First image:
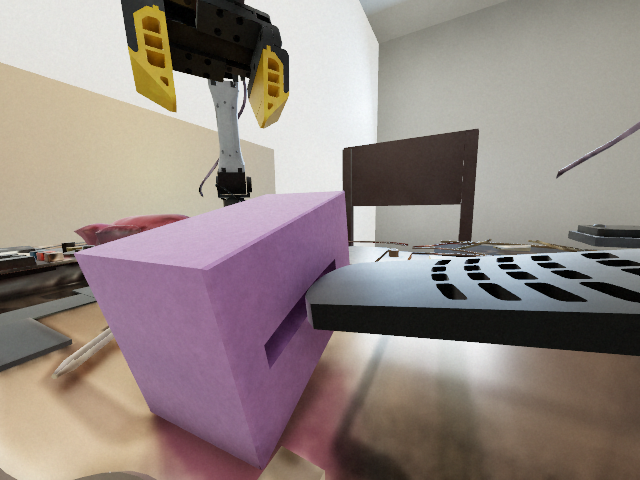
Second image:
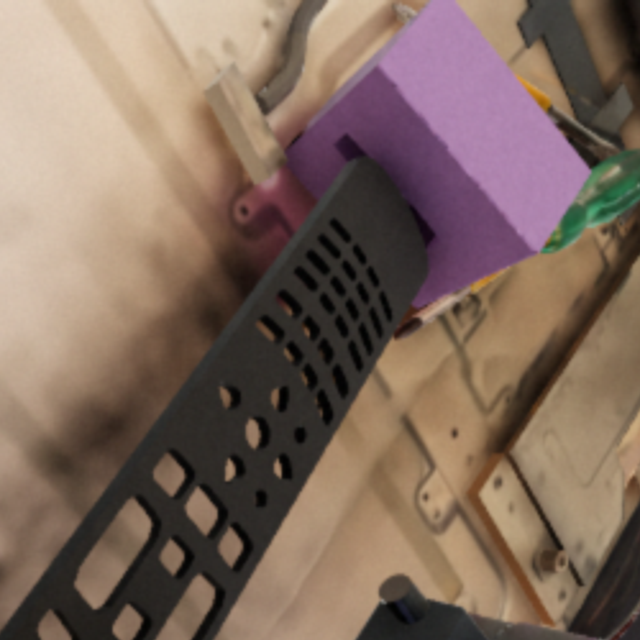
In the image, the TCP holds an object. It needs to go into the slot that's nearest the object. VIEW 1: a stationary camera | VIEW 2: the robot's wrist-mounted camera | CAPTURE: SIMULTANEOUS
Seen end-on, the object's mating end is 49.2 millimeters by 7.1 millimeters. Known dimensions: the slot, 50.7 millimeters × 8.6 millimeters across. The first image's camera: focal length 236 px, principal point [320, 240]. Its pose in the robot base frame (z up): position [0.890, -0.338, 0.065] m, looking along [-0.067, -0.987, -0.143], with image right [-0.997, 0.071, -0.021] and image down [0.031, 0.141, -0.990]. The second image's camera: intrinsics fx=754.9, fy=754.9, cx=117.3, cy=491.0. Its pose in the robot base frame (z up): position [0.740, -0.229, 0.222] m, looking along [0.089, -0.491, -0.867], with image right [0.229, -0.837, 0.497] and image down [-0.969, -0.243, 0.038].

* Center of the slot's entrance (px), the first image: [310, 298]
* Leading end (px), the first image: [324, 285]
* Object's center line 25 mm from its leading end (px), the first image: [399, 285]
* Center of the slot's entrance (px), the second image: [388, 192]
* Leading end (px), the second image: [398, 206]
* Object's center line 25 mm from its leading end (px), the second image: [370, 249]
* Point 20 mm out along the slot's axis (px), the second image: [360, 228]
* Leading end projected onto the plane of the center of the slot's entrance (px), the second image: [402, 201]
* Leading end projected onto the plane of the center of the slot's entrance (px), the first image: [316, 284]

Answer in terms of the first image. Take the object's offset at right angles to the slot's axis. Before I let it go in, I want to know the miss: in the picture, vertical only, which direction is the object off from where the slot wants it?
Up

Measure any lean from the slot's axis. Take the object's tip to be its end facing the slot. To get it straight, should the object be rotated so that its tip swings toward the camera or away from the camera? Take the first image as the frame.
Toward the camera

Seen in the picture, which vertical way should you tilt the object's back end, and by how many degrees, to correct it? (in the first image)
Down, 7°

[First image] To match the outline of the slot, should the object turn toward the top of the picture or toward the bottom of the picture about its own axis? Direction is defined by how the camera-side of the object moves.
Down

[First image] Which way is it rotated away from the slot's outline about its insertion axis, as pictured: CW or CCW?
CW

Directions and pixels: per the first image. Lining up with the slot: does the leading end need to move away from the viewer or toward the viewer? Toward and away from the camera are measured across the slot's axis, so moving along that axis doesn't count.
Toward

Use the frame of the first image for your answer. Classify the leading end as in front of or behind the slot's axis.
Behind
